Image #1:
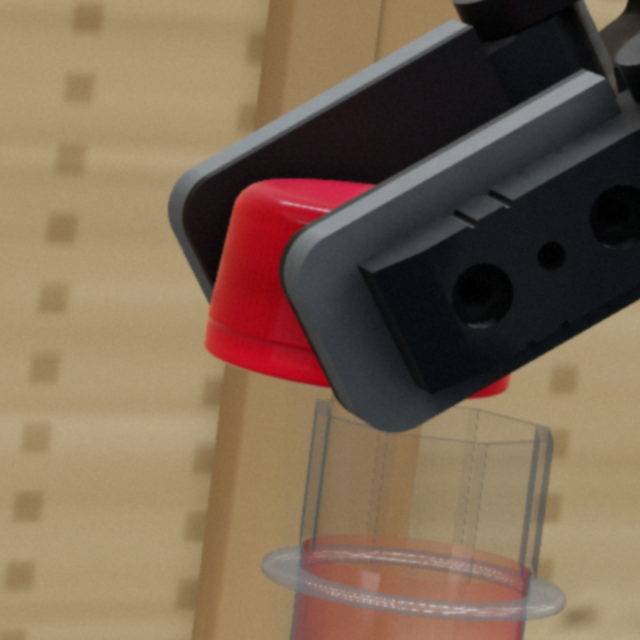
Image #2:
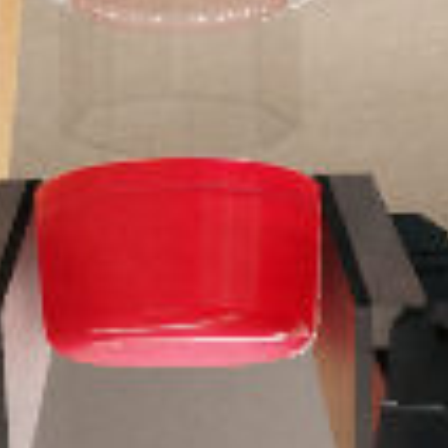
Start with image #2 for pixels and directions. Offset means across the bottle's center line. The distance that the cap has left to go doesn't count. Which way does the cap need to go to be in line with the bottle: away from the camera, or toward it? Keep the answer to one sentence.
It needs to go toward the camera.

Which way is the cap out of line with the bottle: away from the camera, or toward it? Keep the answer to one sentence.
It is out of line away from the camera.
